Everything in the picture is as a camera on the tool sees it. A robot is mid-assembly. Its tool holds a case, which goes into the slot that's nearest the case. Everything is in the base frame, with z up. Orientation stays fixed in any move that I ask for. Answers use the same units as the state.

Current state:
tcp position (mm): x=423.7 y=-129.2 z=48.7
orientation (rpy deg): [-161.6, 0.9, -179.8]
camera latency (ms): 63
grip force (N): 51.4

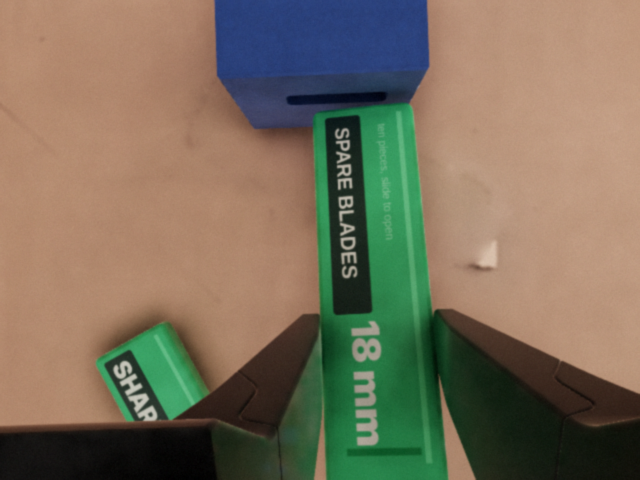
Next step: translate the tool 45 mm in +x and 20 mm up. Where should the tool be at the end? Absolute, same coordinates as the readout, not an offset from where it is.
x=468.7 y=-129.2 z=68.7
